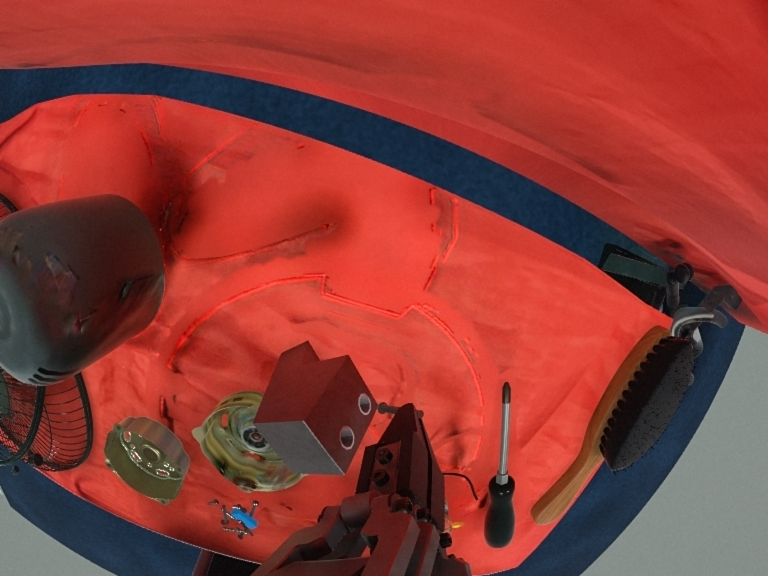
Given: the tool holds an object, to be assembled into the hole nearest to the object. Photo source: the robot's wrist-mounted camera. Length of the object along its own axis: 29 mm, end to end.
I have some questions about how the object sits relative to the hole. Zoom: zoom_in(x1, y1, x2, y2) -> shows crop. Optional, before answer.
zoom_in(320, 380, 420, 480)
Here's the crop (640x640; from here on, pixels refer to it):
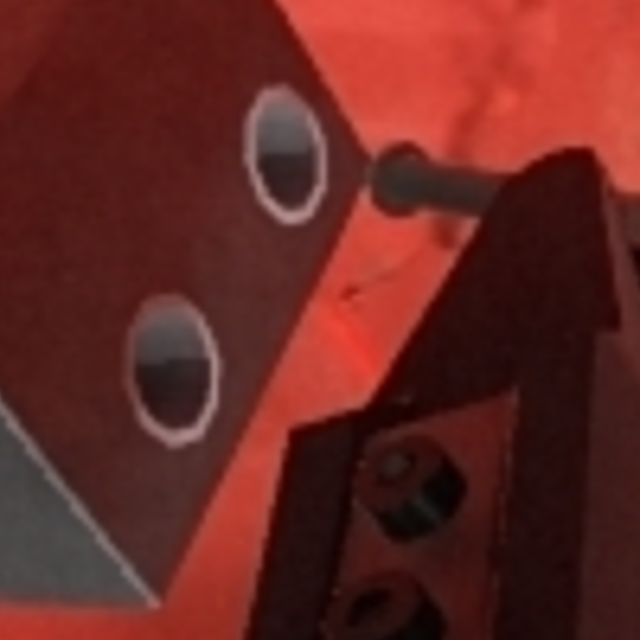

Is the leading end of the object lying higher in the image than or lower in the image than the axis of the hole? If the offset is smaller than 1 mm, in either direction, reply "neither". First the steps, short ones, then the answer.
Leading end at (385, 177), hole at (286, 154)
Gap along the axis ≈ 9.1 mm
Pushed straight in, it lands at (291, 189)
Its miss has a component of 35.3 px toward the bottom of the picture
Scale that way ≈ 12.0 px/mm
Offset = 35.3 / 12.0 = 2.9 mm
Answer: Lower

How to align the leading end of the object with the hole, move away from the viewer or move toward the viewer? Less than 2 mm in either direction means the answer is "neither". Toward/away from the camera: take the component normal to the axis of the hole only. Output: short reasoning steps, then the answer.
Leading end at (385, 177), hole at (286, 154)
Gap along the axis ≈ 9.1 mm
Pushed straight in, it lands at (291, 189)
Its miss has a component of 0.7 px toward the viewer
Scale that way ≈ 6.74 px/mm
Offset = 0.7 / 6.74 = 0.1 mm
Answer: neither

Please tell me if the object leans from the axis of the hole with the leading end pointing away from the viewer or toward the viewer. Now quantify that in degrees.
Away, 21°
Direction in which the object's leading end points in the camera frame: [-0.64, 0.15, 0.75]
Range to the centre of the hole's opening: 18.3 cm
